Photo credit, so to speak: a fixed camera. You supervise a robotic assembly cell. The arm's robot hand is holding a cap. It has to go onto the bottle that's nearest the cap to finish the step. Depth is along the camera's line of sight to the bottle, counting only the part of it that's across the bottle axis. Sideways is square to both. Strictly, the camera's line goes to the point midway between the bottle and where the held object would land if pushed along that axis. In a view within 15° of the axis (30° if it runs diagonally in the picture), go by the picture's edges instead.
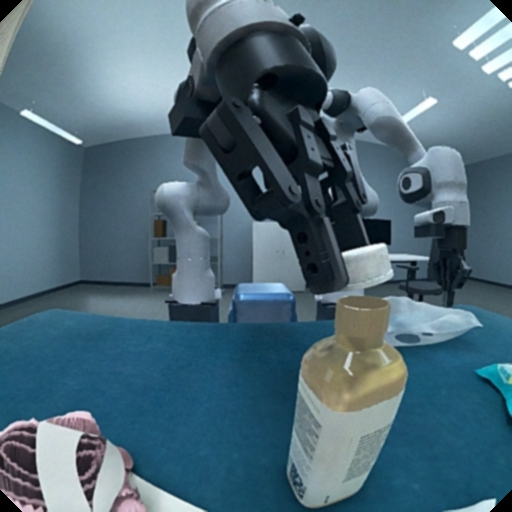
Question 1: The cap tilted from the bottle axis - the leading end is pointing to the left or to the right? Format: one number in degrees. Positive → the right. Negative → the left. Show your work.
Leading end at (362, 281)
10 mm back along its center line: (359, 265)
If it were straight, that would be at (363, 264)
The difference has a component of 4.5 px to the left
At about 1.68 px/mm, that's 4.5 / 1.68 = 2.7 mm
Its upper end leans asin(2.7 / 10) = 16° that way, so its leading end points to the right
So: 16

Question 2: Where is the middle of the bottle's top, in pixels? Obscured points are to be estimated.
(363, 301)

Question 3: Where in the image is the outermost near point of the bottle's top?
(362, 309)

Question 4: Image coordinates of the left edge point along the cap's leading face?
(331, 288)

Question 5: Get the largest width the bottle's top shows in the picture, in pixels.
55

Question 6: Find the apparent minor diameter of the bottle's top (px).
14

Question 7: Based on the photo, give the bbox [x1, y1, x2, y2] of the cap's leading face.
[331, 272, 393, 291]

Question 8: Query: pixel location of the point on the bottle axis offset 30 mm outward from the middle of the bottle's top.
(366, 248)

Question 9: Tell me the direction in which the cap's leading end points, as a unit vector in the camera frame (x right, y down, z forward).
[0.25, 0.97, -0.02]

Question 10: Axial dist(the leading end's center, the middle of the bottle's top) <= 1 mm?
no

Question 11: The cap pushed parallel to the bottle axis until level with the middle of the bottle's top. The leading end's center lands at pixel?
(361, 299)
